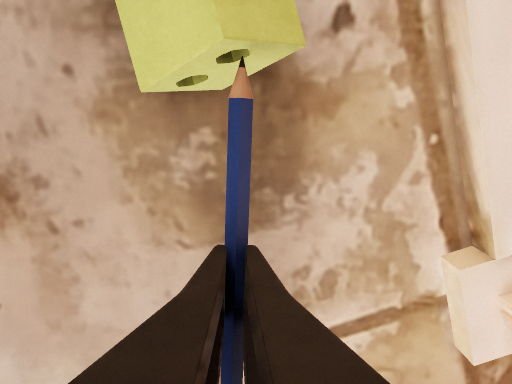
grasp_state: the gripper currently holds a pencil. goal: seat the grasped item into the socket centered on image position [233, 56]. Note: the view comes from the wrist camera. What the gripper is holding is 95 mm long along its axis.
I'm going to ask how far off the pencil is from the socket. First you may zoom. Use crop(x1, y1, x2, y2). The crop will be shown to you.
crop(180, 0, 360, 180)
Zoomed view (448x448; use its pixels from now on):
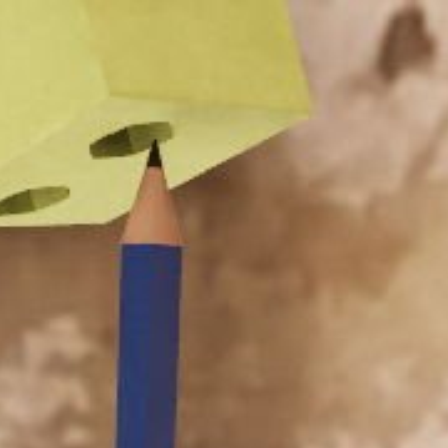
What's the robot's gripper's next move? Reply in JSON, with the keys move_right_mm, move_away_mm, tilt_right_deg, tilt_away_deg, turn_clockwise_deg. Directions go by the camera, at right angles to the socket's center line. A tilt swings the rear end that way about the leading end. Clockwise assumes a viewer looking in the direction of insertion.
{"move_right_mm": -2.4, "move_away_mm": 7.0, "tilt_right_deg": 18, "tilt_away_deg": -6, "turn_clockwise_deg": 0}
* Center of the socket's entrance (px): [133, 140]
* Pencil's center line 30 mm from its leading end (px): [145, 423]
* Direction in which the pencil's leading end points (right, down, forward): [0.04, -0.99, -0.14]
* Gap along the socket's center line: 2.6 mm
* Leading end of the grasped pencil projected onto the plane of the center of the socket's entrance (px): [148, 115]
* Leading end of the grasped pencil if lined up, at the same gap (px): [139, 163]
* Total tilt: 18.4 degrees
